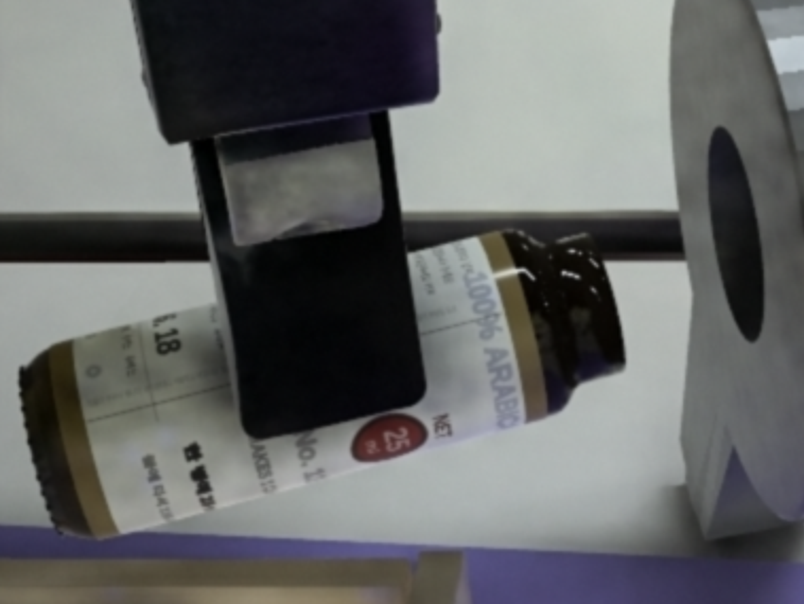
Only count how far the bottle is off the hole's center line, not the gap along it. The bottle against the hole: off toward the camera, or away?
away

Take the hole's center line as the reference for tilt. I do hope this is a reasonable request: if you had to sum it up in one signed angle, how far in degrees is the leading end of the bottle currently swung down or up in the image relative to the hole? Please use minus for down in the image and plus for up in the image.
+6°

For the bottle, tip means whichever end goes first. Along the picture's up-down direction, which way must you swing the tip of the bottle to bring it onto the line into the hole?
Downward

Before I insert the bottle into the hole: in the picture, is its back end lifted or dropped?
Dropped

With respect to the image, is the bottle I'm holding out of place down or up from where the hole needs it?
down

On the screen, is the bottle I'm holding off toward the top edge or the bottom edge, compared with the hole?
bottom
